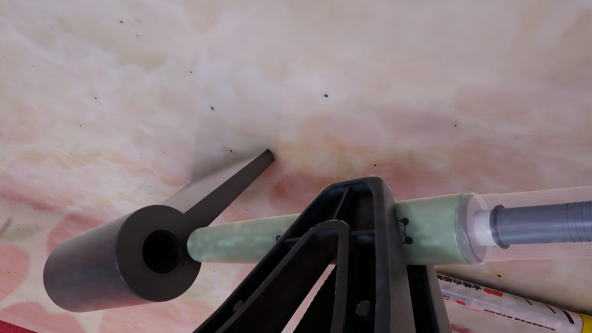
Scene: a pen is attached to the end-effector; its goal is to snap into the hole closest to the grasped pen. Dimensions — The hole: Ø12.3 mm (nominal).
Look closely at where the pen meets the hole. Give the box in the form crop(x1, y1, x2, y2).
crop(80, 93, 320, 333)
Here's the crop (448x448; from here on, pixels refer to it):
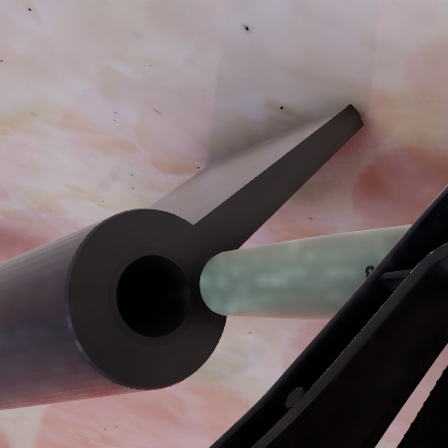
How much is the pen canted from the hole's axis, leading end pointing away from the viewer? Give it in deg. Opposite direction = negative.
+3
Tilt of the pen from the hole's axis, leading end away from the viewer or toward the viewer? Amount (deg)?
away, 3 deg
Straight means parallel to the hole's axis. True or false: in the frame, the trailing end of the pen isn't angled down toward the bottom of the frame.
False
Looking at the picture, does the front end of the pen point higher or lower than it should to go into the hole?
higher
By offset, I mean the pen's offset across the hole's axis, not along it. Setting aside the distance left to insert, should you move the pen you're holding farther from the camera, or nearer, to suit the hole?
Nearer
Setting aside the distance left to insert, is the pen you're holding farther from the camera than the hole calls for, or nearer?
Farther
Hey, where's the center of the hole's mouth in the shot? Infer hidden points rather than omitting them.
[154, 295]
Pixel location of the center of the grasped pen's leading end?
[222, 283]
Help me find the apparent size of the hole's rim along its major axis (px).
82 px
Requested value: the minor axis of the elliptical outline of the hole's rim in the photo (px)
73 px
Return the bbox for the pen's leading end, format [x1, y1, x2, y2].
[195, 252, 247, 315]
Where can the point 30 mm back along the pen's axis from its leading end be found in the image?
[351, 275]
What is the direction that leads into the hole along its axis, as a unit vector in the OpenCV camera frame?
[-0.73, 0.27, 0.63]
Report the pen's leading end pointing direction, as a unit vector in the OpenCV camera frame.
[-0.72, 0.16, 0.68]
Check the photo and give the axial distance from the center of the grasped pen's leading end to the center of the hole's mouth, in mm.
4 mm
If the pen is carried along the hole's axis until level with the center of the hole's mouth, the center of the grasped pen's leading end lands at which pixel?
[207, 287]
